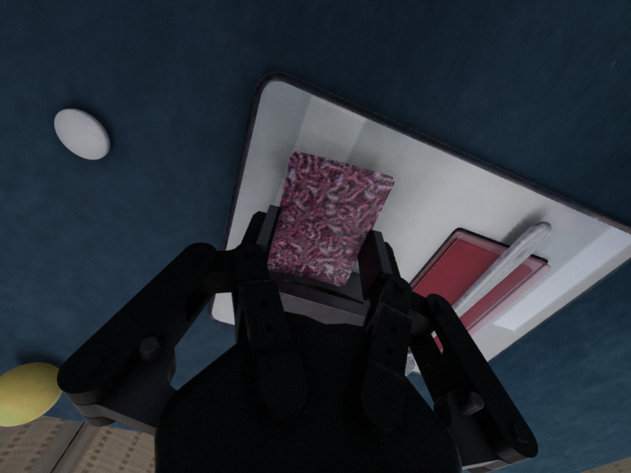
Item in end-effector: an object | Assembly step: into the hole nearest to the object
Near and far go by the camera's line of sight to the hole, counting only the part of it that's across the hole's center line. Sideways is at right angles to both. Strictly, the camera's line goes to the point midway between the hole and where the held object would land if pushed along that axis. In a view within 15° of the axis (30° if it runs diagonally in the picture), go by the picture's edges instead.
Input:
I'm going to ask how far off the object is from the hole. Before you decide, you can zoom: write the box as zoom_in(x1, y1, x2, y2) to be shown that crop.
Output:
zoom_in(190, 130, 410, 350)
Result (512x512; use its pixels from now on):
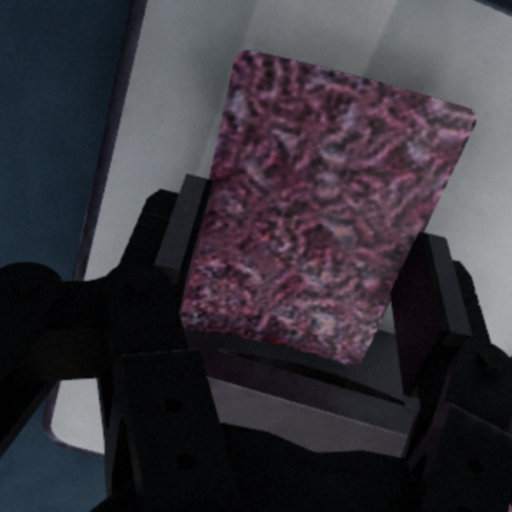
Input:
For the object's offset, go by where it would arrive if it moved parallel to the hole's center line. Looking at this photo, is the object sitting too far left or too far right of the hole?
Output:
It's sitting too far left.
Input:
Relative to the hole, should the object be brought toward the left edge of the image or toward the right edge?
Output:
It should be brought toward the right edge.
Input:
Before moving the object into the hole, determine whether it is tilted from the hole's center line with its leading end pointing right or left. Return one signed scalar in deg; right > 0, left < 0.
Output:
5
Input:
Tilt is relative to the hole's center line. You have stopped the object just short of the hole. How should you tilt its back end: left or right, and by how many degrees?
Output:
Right, 5°
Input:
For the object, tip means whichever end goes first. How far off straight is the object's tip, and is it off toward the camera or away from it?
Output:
4°, away from the camera
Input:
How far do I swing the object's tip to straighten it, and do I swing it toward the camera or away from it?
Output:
4°, toward the camera
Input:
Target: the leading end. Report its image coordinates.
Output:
[269, 345]
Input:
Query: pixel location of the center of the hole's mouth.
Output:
[319, 374]
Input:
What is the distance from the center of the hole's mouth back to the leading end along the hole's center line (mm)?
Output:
3 mm
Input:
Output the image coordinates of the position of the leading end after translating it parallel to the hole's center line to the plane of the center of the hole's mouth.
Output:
[266, 352]
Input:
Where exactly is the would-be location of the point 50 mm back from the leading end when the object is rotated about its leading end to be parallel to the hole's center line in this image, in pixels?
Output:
[336, 211]
